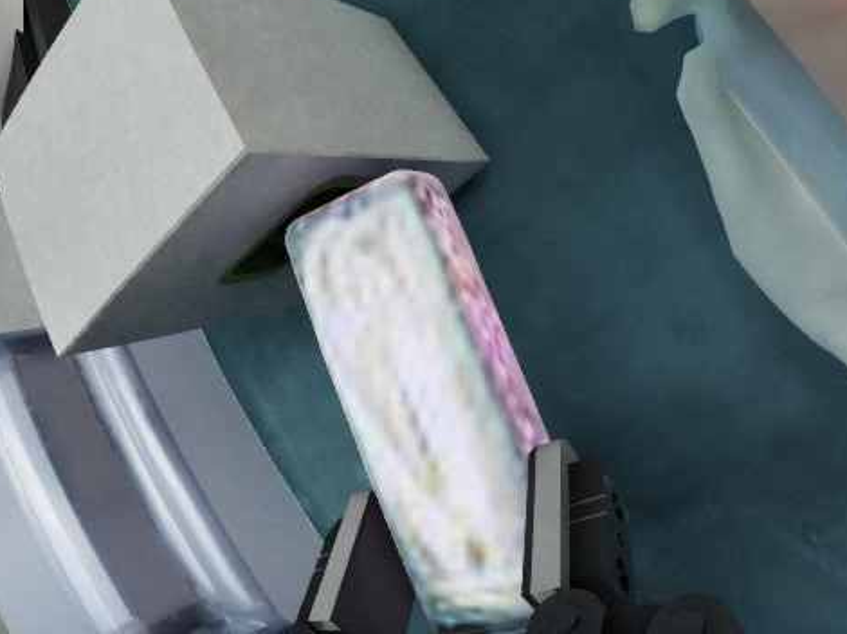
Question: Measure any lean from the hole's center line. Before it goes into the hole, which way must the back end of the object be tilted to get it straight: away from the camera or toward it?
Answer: The back end must be tilted 6° toward the camera.

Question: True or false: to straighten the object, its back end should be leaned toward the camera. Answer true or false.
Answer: true

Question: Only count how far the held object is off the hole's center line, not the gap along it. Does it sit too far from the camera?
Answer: No.

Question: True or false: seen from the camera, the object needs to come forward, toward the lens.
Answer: False

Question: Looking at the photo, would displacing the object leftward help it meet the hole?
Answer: Yes

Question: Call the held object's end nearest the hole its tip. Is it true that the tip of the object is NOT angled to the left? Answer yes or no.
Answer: yes

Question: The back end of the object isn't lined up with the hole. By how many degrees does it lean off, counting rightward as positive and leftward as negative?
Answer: -12°

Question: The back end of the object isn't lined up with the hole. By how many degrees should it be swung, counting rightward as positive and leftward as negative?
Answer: +12°
